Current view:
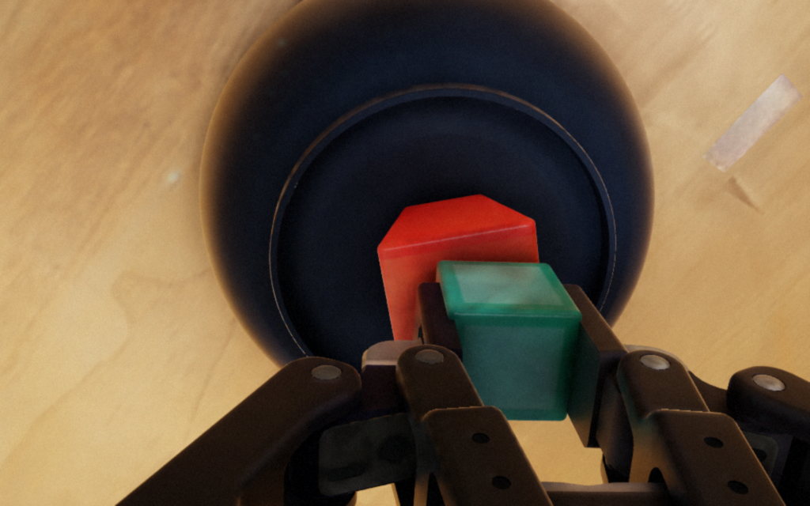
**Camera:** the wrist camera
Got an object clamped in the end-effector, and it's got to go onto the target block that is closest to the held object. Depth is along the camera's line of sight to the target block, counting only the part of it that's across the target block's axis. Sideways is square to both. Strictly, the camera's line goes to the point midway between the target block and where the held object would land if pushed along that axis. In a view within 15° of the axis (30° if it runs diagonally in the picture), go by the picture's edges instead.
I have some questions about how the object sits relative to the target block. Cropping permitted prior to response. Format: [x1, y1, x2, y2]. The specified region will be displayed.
[330, 140, 680, 490]
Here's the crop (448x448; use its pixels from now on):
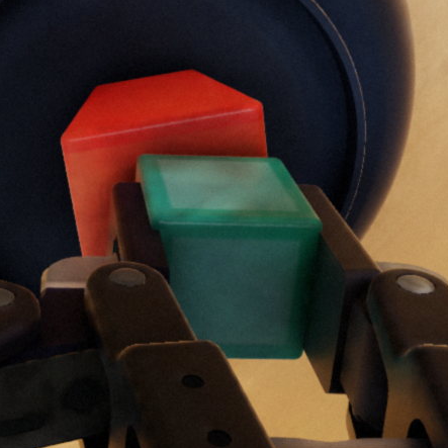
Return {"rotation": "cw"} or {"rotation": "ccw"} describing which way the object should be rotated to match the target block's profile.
{"rotation": "ccw"}
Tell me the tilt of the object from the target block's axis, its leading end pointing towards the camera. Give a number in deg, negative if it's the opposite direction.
-1
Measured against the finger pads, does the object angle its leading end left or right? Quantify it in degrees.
0°
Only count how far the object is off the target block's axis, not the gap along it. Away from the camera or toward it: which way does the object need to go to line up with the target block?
toward
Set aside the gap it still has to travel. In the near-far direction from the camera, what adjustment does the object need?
Move it nearer the camera.
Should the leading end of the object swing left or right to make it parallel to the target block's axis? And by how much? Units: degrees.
1° left
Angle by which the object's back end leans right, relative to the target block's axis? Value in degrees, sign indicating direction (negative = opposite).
-1
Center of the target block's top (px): x=174, y=208
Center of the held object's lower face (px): x=203, y=217
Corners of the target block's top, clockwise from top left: x=59, y=137, x=263, y=102, x=280, y=274, x=91, y=306
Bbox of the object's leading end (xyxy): [127, 151, 281, 279]
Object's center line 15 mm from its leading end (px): x=216, y=252
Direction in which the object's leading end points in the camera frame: [-0.05, -0.35, 0.93]
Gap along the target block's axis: 0.21 cm
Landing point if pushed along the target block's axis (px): x=201, y=213
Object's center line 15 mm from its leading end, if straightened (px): x=217, y=253
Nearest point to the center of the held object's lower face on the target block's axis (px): x=175, y=212
